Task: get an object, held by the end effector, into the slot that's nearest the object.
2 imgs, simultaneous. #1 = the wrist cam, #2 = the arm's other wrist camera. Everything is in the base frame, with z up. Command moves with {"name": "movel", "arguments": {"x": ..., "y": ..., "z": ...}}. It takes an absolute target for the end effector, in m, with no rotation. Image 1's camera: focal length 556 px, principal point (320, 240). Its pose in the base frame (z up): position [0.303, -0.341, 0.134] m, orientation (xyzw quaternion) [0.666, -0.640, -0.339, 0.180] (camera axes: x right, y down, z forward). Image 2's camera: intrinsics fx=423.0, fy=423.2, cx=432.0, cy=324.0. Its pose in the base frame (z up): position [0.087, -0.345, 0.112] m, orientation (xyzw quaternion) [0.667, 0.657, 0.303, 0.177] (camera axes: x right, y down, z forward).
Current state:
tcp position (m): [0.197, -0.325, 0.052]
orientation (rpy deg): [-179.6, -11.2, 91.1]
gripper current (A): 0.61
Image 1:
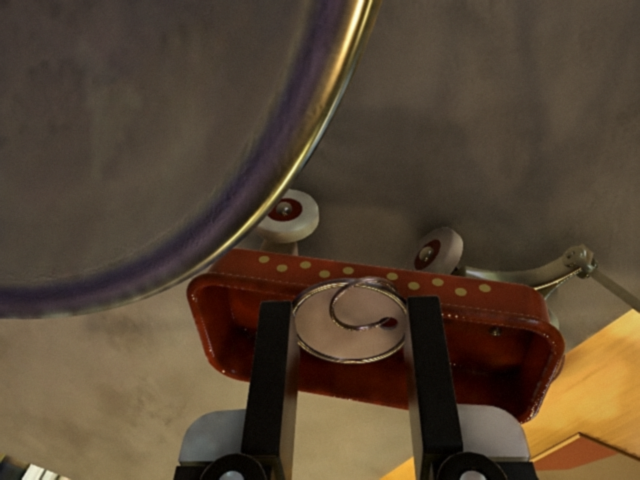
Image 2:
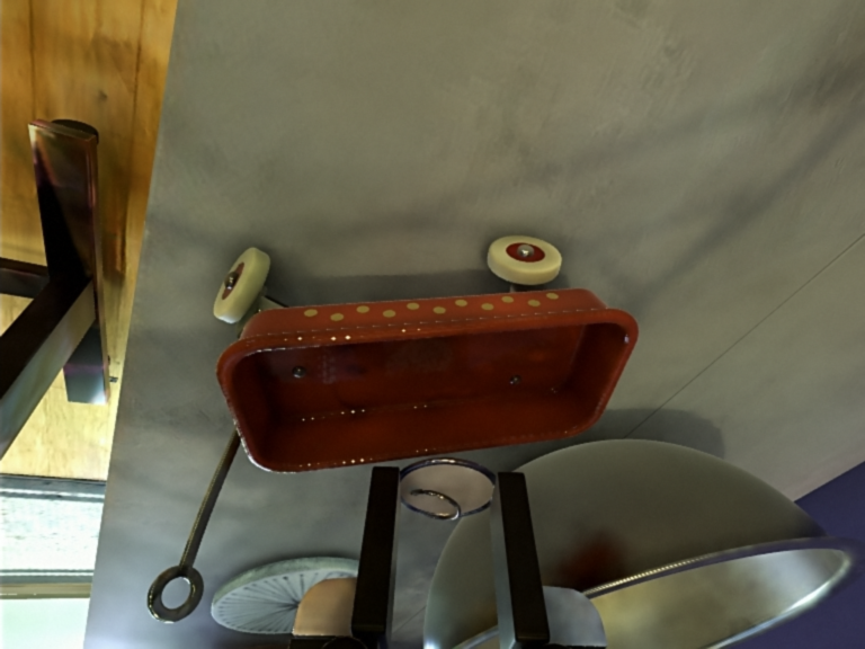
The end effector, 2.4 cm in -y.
{"name": "movel", "arguments": {"x": 0.197, "y": -0.349, "z": 0.052}}
